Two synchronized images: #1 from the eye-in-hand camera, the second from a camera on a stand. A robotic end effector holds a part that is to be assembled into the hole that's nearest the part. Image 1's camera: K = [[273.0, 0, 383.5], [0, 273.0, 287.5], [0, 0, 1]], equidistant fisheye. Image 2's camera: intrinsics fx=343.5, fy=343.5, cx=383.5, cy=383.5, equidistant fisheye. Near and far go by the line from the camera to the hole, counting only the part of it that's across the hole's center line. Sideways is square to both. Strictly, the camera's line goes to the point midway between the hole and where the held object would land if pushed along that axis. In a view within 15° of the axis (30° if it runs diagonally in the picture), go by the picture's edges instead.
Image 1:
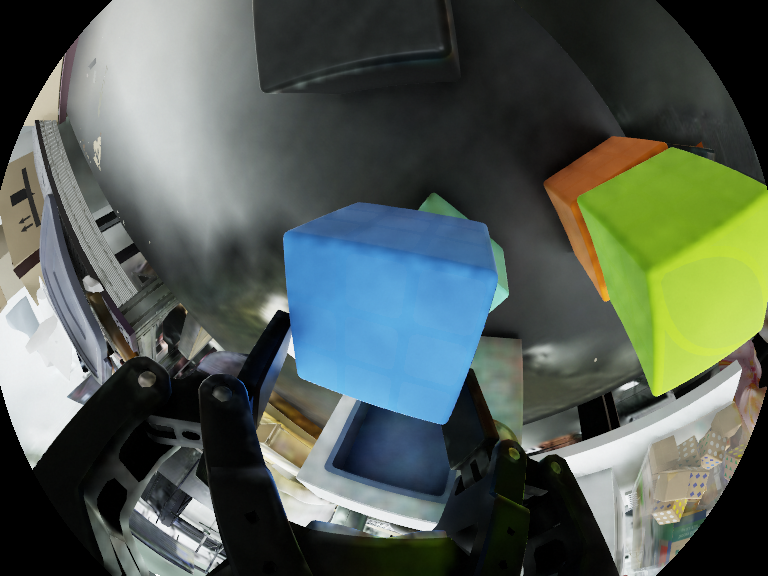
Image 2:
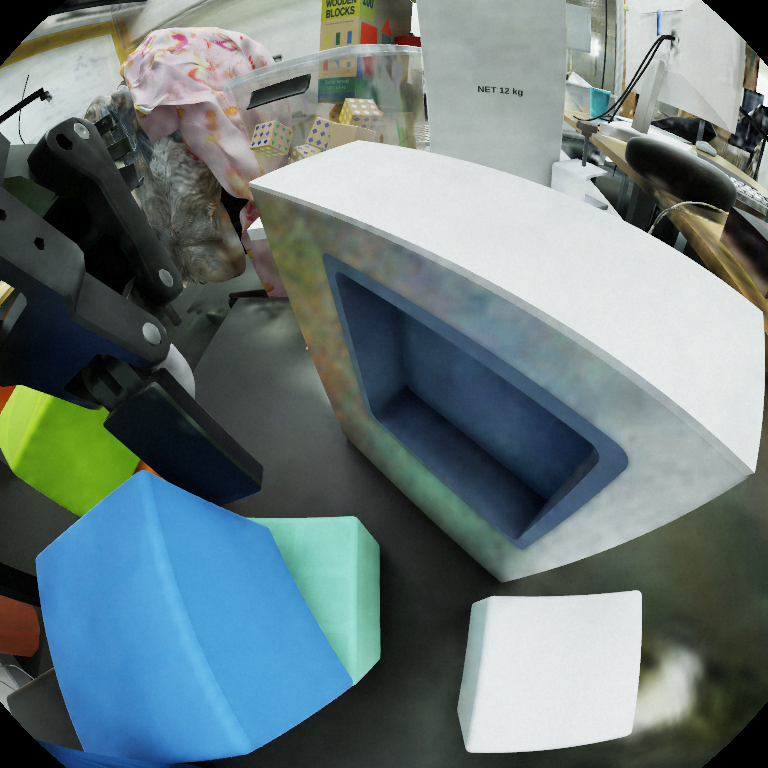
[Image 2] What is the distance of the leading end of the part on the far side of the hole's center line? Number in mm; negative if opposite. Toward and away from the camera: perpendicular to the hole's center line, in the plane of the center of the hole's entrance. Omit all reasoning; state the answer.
+6.6
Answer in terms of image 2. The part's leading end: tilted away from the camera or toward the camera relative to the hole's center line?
Toward
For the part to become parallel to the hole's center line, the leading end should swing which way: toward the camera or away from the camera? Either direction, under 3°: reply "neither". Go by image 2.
Away
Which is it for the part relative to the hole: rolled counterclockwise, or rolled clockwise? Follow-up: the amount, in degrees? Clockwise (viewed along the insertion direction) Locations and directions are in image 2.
Counterclockwise, 1°
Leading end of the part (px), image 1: (388, 357)
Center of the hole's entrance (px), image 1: (400, 436)
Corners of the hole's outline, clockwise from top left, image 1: (368, 387), (464, 404), (442, 497), (328, 465)
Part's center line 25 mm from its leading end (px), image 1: (394, 308)
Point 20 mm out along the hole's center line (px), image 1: (396, 419)
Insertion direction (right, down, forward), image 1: [0.14, 0.85, 0.51]
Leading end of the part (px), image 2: (259, 603)
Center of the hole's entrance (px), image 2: (441, 428)
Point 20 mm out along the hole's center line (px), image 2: (378, 485)
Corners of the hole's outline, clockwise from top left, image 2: (333, 268), (613, 460), (514, 540), (369, 413)
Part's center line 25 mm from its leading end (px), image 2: (190, 635)
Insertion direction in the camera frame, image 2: [0.73, -0.59, 0.34]
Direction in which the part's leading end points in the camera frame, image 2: [0.83, -0.55, 0.13]
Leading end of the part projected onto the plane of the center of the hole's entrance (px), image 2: (444, 445)
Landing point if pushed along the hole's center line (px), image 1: (401, 425)
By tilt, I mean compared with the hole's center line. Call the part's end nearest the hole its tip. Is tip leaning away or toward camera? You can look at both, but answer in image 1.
toward
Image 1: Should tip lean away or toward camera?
away
